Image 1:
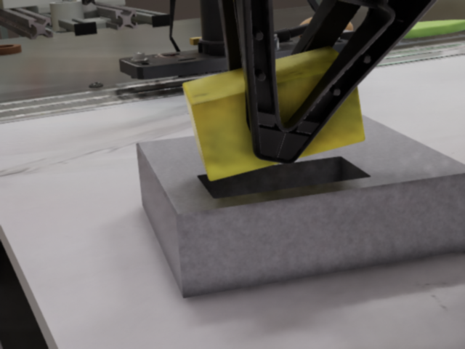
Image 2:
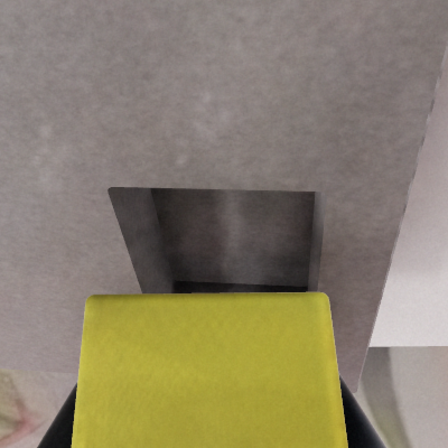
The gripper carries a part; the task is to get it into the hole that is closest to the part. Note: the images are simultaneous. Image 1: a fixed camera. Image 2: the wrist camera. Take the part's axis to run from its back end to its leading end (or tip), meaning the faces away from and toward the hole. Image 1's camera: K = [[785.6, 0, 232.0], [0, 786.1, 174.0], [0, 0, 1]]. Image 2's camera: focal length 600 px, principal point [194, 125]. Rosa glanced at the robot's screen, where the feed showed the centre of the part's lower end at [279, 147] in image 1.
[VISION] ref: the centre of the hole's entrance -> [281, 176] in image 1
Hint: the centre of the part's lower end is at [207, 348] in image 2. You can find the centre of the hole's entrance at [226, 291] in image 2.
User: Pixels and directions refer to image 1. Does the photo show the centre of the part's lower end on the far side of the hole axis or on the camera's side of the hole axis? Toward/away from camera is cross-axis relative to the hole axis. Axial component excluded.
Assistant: far side

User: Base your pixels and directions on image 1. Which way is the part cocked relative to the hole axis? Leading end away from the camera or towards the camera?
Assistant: away

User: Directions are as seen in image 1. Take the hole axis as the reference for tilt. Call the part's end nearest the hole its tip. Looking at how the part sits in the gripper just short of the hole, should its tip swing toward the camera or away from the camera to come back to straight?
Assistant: Its tip should swing 7.7° toward the camera.

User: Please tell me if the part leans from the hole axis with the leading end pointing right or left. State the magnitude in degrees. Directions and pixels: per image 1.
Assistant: right, 7.7°

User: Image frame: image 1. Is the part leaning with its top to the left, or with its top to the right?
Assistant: Top to the left

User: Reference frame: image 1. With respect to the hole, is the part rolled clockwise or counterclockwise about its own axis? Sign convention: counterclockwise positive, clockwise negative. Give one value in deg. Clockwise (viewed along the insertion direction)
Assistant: -5.0

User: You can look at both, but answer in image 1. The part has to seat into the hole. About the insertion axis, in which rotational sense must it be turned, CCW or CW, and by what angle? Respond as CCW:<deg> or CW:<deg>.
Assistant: CCW:5.0

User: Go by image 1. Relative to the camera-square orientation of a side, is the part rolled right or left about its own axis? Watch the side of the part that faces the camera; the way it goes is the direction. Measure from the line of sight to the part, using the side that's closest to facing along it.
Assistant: right
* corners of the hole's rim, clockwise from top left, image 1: [196, 175], [340, 156], [371, 176], [213, 199]
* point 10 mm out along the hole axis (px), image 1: [280, 150]
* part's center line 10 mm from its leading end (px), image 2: [208, 417]
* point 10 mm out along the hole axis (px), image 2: [222, 348]
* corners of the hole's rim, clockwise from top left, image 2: [106, 186], [327, 191], [309, 364], [163, 355]
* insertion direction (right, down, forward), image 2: [0.10, -0.73, 0.67]
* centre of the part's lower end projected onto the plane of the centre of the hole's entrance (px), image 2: [212, 290]
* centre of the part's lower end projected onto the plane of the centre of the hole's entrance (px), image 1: [280, 174]

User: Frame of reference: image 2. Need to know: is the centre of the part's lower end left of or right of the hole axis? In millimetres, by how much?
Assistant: left, 2 mm

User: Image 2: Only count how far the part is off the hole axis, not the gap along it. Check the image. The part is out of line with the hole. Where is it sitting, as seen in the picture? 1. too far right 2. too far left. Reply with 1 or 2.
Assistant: 2
